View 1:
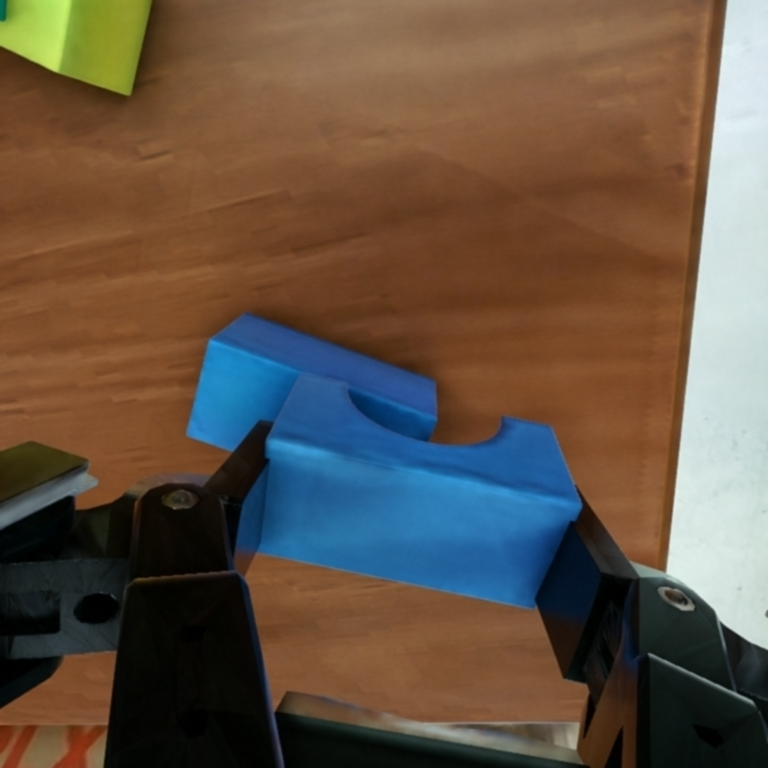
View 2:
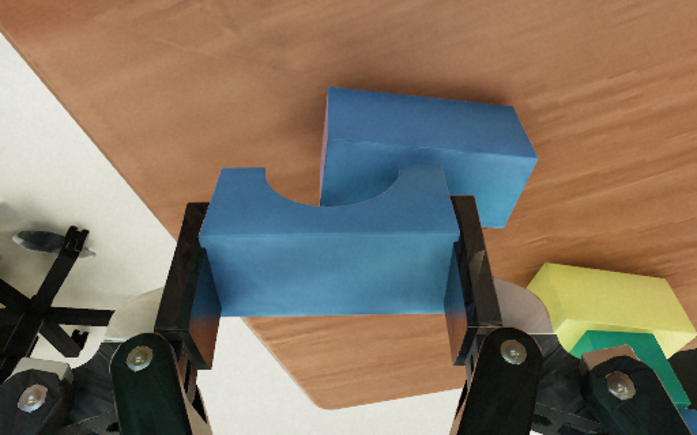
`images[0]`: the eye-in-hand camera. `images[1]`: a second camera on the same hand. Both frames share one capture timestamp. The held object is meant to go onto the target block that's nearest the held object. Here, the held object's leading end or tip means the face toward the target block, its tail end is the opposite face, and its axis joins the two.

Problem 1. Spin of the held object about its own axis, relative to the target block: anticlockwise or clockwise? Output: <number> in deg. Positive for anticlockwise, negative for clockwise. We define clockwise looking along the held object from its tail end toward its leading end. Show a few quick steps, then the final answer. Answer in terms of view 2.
Across its leading end, its midline runs from (229, 208) to (435, 204)
Matched to the target block, that would run from (228, 196) to (433, 215)
So it's rolled about 8° anticlockwise
So: 8
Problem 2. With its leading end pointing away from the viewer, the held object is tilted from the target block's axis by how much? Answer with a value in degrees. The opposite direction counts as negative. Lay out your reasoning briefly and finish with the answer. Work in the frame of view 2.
Leading end at (332, 206)
20 mm back along its center line: (331, 253)
If it were straight, that would be at (332, 257)
The difference has a component of 4.5 px toward the viewer
At about 2.56 px/mm, that's 4.5 / 2.56 = 1.8 mm
Its tail end leans asin(1.8 / 20) = 5° that way, so its leading end points away from the viewer
So: 5
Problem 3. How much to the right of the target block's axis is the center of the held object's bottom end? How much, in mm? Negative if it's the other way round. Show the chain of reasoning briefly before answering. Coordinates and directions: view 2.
Leading end at (332, 206), target block at (423, 187)
Gap along the axis ≈ 4.0 mm
Pushed straight on, it lands at (332, 197)
Its miss has a component of 91.6 px to the left
Scale that way ≈ 3.38 px/mm
Offset = 91.6 / 3.38 = 27.1 mm
So: -27.1
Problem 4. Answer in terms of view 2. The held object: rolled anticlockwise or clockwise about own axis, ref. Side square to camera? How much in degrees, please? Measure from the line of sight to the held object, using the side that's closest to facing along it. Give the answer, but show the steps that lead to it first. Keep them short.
Across its leading end, its midline runs from (229, 208) to (435, 204)
Square to the camera, that would run from (229, 204) to (435, 208)
So it's rolled about 3° anticlockwise
So: anticlockwise, 3°
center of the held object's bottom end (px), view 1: (413, 448)
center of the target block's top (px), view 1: (308, 428)
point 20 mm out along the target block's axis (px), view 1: (289, 469)
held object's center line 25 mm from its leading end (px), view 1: (409, 516)
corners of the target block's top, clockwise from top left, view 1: (206, 337), (440, 419), (400, 511), (184, 437)
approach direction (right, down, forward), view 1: [0.08, -0.36, 0.93]
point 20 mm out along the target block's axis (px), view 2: (433, 236)
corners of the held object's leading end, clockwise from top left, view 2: (221, 166), (441, 162), (431, 241), (237, 245)
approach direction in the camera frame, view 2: [-0.02, -0.69, 0.72]
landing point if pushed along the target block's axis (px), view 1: (414, 440)
